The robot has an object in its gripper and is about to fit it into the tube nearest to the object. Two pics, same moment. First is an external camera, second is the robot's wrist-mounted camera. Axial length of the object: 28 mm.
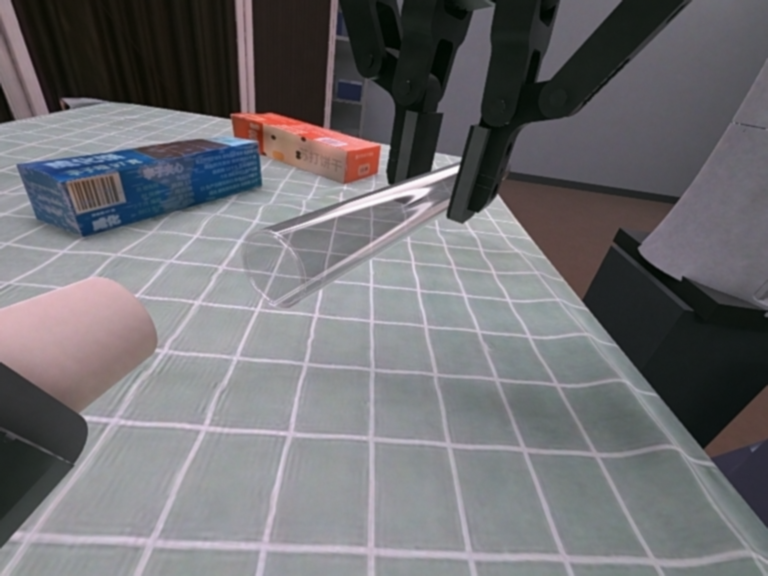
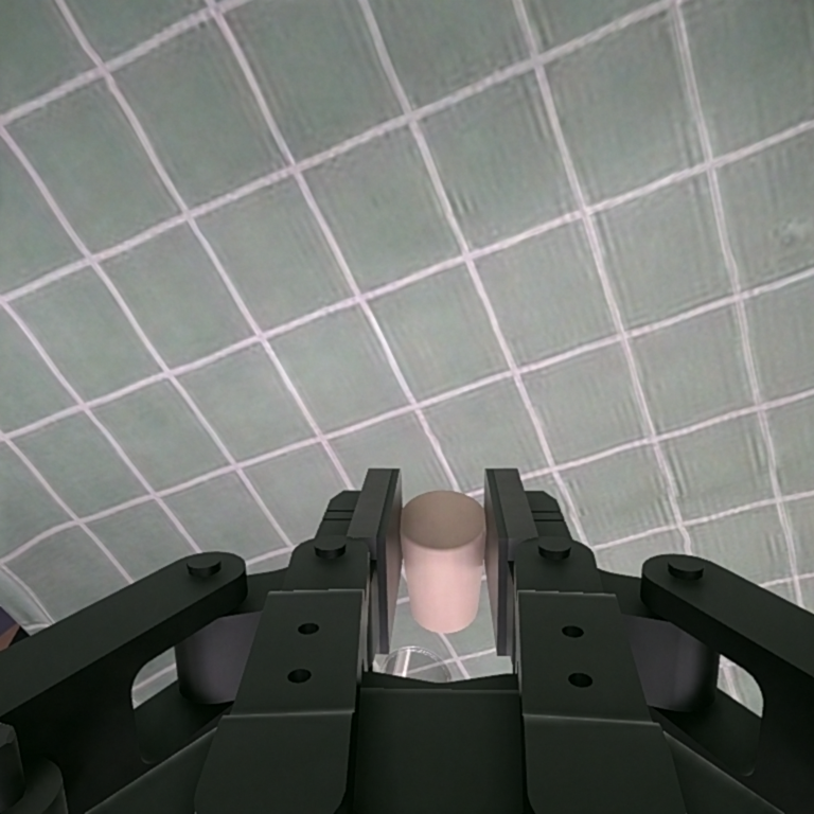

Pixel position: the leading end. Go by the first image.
(121, 317)

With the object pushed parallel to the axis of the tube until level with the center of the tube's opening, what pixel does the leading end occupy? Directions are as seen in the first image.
(265, 257)

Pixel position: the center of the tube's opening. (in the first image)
(270, 271)

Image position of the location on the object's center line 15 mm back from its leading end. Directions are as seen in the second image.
(443, 561)

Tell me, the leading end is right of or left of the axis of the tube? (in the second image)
right

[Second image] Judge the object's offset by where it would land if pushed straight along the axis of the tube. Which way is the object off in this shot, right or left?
It's off to the right.

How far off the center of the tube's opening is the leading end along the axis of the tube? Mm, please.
31.2 mm

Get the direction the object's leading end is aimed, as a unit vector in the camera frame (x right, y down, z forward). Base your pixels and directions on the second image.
[0.04, 0.82, 0.57]

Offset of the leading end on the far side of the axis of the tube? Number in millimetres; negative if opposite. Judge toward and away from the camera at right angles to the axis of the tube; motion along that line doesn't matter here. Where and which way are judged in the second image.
-2.6

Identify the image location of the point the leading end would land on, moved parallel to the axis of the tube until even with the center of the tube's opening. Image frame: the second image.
(421, 688)

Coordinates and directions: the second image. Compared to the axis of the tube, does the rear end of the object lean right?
no

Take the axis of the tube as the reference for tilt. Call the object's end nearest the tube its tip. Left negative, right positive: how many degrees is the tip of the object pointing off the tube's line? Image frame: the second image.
11°

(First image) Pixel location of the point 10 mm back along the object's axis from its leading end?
(57, 353)

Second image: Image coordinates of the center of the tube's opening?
(415, 677)

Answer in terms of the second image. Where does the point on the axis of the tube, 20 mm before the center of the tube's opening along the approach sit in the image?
(429, 627)

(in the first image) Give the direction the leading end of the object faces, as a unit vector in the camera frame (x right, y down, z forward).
[0.33, -0.44, 0.83]

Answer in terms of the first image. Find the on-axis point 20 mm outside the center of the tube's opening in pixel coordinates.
(192, 307)

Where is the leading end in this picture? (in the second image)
(444, 607)
